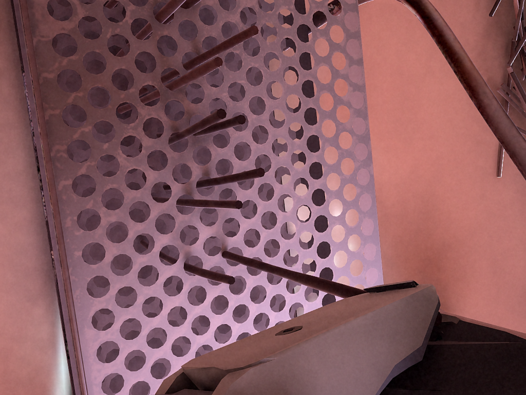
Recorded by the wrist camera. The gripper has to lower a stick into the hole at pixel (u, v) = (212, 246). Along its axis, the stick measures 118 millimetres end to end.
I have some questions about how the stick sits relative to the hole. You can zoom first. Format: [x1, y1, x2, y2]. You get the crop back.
[170, 200, 270, 300]
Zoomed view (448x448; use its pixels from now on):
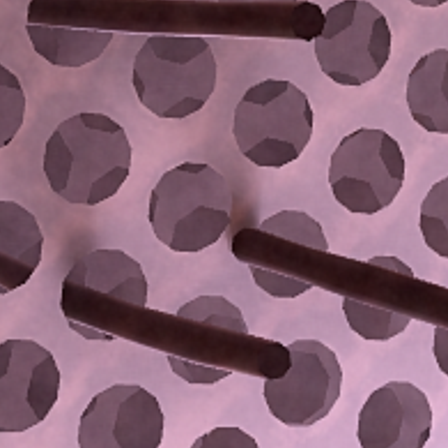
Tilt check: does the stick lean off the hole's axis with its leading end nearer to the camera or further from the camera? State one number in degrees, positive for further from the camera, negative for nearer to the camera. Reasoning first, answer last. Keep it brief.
If it were straight, the stick would be seen about 26° from end-on
It's seen about 19° from end-on
Its tail end leans 26 - 19 = 7° nearer to the camera, so its leading end points further from the camera
Answer: 7
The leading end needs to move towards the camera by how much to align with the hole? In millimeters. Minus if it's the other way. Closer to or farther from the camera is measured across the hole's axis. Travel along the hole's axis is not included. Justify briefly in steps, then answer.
Leading end at (248, 245), hole at (190, 207)
Gap along the axis ≈ 0.3 mm
Pushed straight in, it lands at (246, 245)
Its miss has a component of 64.2 px further from the camera
Scale that way ≈ 10.11 px/mm
Offset = 64.2 / 10.11 = 6.4 mm
Answer: 6.4
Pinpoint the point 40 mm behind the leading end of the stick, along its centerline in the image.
(422, 298)
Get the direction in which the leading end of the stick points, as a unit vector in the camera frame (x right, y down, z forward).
[-0.39, 0.01, 0.92]
